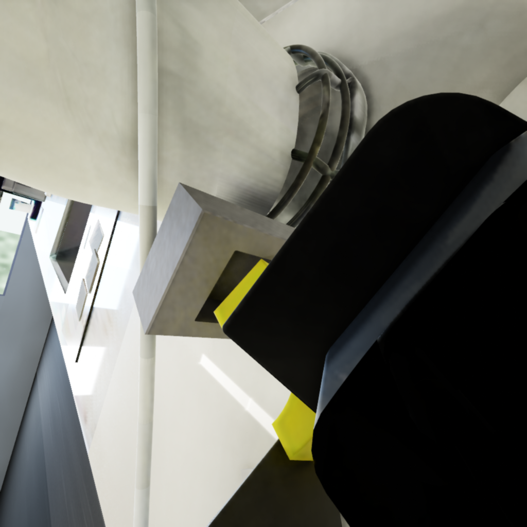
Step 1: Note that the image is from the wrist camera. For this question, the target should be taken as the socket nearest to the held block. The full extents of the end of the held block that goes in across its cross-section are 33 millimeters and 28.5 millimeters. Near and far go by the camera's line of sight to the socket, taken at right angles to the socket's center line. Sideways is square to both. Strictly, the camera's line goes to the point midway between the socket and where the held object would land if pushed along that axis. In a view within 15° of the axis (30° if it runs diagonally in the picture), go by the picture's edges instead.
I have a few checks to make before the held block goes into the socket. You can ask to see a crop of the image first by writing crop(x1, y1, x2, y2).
crop(160, 190, 390, 420)
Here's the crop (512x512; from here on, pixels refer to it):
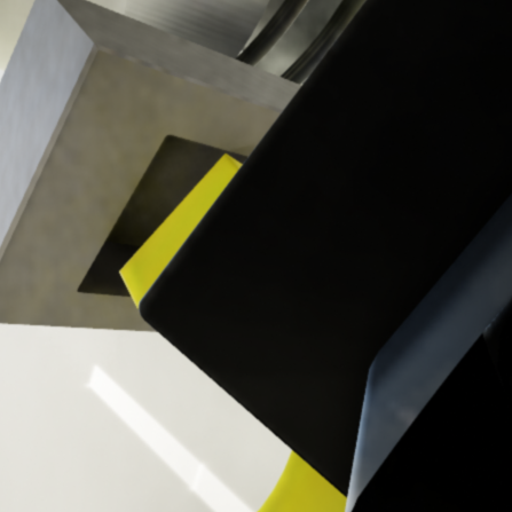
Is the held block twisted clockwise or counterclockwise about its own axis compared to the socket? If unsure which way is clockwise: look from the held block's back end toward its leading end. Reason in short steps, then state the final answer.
Across its leading end, its midline runs from (180, 297) to (274, 185)
Matched to the socket, that would run from (193, 300) to (262, 180)
So it's rolled about 14° clockwise
=> Clockwise
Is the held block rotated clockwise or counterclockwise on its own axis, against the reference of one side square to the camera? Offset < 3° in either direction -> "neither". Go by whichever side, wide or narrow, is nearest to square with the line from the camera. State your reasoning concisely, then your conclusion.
Across its leading end, its midline runs from (180, 297) to (274, 185)
Square to the camera, that would run from (166, 287) to (286, 197)
So it's rolled about 18° counterclockwise
=> Counterclockwise
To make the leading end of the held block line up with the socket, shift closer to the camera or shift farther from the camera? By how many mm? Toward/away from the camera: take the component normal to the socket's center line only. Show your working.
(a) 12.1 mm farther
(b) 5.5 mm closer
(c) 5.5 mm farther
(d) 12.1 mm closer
Leading end at (226, 242), socket at (201, 230)
Gap along the axis ≈ 1.3 mm
Pushed straight in, it lands at (223, 238)
Its miss has a component of 19.6 px farther from the camera
Scale that way ≈ 3.57 px/mm
Offset = 19.6 / 3.57 = 5.5 mm
=> b
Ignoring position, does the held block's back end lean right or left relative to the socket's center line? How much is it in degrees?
Left, 1°
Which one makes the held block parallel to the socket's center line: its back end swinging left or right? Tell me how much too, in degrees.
Right, 1°
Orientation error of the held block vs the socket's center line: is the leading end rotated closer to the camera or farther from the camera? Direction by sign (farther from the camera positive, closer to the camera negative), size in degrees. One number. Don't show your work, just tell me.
+3
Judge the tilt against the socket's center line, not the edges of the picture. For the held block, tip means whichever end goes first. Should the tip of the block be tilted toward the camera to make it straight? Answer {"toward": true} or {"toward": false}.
{"toward": true}
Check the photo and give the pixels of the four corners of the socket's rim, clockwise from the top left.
(159, 131), (314, 175), (235, 306), (77, 292)
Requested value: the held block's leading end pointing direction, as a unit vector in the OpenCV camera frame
[-0.43, -0.49, 0.75]
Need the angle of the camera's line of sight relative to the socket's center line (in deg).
47°
